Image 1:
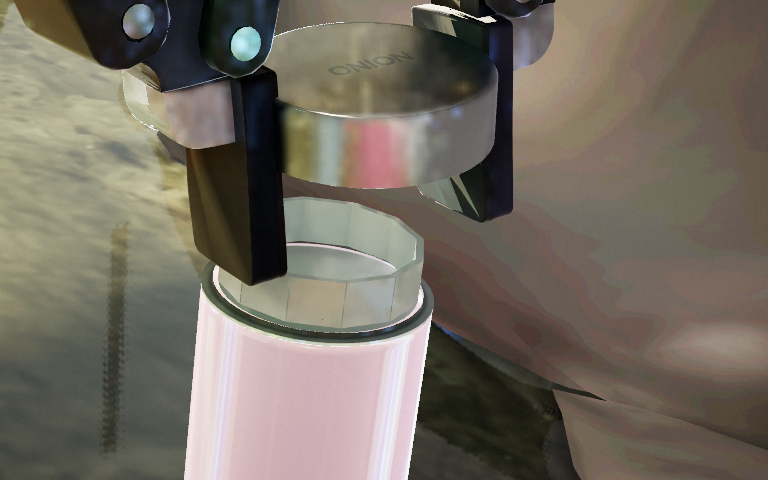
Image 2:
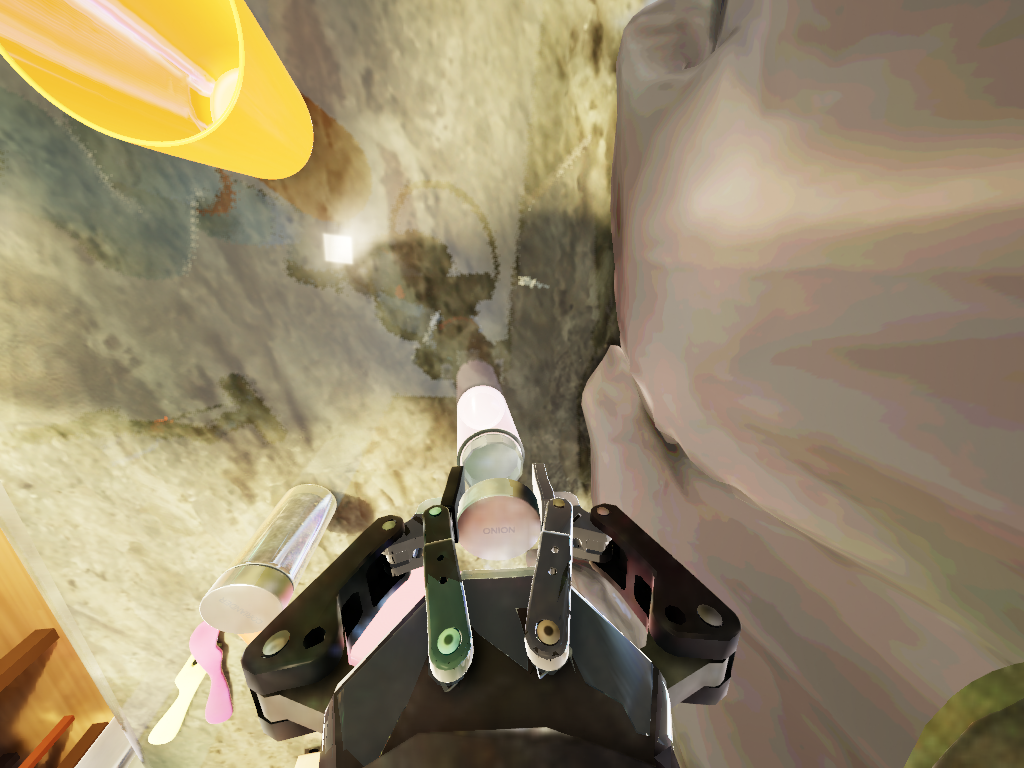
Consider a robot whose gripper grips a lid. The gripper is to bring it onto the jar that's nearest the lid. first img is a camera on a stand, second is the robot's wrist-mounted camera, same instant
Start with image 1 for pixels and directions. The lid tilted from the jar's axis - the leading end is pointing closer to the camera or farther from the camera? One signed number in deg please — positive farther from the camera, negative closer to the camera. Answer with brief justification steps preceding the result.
If it were straight, the lid would be seen about 70° from end-on
It's seen about 66° from end-on
Its tail end leans 70 - 66 = 4° closer to the camera, so its leading end points farther from the camera
Answer: 4
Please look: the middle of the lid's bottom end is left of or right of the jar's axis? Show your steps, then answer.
Leading end at [368, 134], jar at [324, 237]
Gap along the axis ≈ 24.0 mm
Pushed straight on, it lands at [352, 259]
Its miss has a component of 30.2 px right
Scale that way ≈ 5.56 px/mm
Offset = 30.2 / 5.56 = 5.4 mm
Answer: right
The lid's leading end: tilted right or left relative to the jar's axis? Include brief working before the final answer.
Leading end at [368, 134]
10 mm back along its center line: [369, 80]
If it were straight, that would be at [375, 79]
The difference has a component of 5.6 px left
At about 5.89 px/mm, that's 5.6 / 5.89 = 1.0 mm
Its tail end leans asin(1.0 / 10) = 6° that way, so its leading end points right
Answer: right
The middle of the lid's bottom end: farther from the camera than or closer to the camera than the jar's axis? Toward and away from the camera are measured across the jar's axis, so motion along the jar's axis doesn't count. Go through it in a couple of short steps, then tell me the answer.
Image 1: leading end at [368, 134], jar at [324, 237]
Image 2: leading end at [498, 510], jar at [493, 468]
Let g be the gap along the axis, d the offset away from image 1's camera, and s the offset to the right in image 1
s ≈ 5.4 mm
In image 1 it looks 18.6 mm out along the axis: 0.91 g + 0.41 d = 18.6
In image 2 it looks 22.0 mm out along the axis: 0.59 g - 0.6 d + 0.54 s = 22.0
Solving: g = 24.1 mm, d = -8.1 mm
Answer: closer
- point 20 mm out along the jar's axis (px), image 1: [336, 135]
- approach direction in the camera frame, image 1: [-0.12, 0.91, 0.40]
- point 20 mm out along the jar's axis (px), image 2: [497, 491]
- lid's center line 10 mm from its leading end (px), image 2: [498, 525]
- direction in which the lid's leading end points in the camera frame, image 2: [-0.05, -0.35, 0.94]
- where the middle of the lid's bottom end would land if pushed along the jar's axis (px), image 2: [493, 482]
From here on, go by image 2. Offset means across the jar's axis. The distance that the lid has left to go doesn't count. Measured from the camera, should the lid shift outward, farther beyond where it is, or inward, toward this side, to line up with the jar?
Inward
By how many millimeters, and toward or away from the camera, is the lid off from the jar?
9.7 mm away from the camera.
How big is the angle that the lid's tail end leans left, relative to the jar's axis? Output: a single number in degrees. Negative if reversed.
7
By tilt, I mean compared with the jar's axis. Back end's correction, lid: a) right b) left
a
